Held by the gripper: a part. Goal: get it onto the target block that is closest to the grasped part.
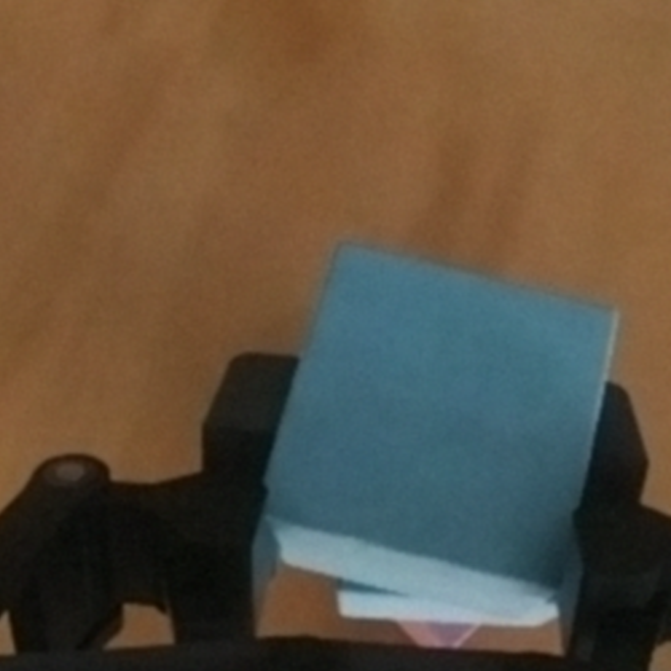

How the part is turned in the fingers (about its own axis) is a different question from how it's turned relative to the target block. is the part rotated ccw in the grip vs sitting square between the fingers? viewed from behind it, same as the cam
no
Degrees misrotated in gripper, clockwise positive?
+10°
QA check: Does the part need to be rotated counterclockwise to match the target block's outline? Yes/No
Yes
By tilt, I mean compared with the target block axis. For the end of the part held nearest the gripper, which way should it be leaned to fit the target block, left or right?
right
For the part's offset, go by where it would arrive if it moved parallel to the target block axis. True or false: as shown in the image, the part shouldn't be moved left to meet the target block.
True
